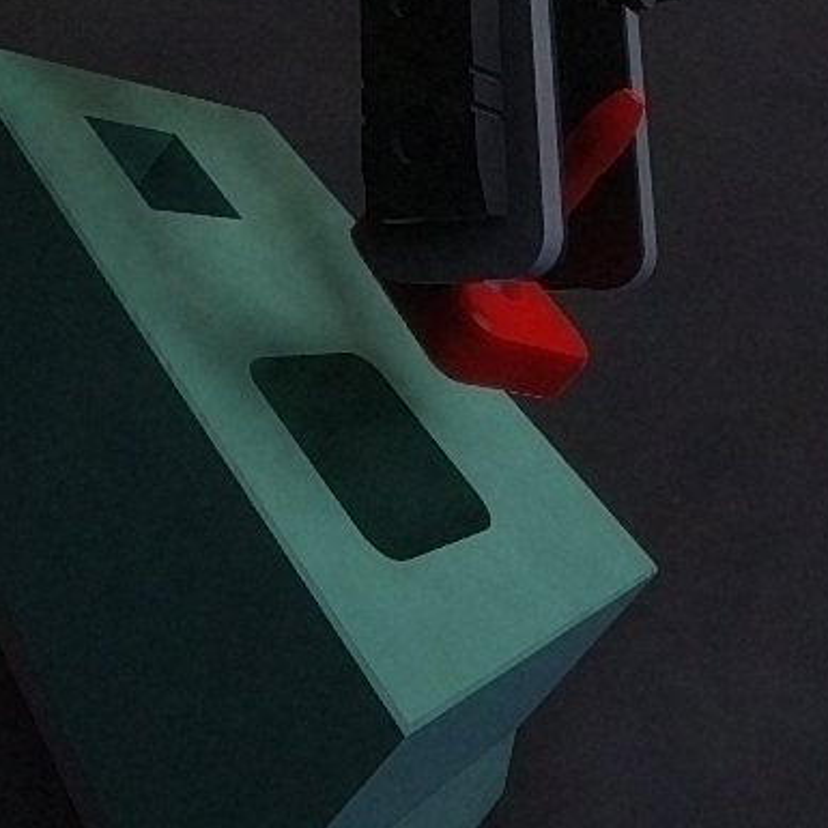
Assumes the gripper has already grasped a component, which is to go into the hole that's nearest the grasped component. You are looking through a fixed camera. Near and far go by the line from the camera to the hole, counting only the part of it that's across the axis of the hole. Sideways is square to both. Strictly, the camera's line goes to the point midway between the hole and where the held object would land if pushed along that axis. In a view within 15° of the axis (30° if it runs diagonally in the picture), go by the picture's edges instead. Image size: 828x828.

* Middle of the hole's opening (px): (373,443)
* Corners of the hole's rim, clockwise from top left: (236,358), (364,351), (502,524), (385,569)
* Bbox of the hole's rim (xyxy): [236, 351, 502, 569]
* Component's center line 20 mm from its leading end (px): (550,197)
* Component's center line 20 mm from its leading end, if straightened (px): (548,194)
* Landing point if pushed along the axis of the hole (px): (360,424)
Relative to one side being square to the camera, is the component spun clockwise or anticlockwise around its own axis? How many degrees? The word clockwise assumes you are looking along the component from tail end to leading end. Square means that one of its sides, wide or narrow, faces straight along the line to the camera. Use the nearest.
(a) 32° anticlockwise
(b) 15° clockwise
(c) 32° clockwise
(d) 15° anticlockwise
c
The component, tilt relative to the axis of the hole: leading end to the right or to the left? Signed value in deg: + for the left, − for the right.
1
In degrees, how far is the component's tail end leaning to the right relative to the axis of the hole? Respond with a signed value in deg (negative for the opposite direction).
1
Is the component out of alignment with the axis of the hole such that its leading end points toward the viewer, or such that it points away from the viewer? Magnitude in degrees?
Away, 1°
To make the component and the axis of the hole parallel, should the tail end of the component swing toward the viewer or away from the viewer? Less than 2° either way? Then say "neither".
neither
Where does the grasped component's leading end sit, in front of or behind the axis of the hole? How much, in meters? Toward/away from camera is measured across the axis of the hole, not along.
Behind, 0.001 m
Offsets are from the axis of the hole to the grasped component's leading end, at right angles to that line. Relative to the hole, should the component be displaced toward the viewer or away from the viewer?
Toward the viewer
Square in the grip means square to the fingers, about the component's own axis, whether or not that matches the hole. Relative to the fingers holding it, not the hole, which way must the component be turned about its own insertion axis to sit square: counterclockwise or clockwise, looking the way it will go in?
Counterclockwise
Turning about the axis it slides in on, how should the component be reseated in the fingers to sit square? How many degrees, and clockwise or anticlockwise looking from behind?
11 degrees anticlockwise
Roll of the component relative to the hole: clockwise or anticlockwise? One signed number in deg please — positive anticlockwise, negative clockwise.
-12
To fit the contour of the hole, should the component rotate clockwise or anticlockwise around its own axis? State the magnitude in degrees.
Anticlockwise, 12°
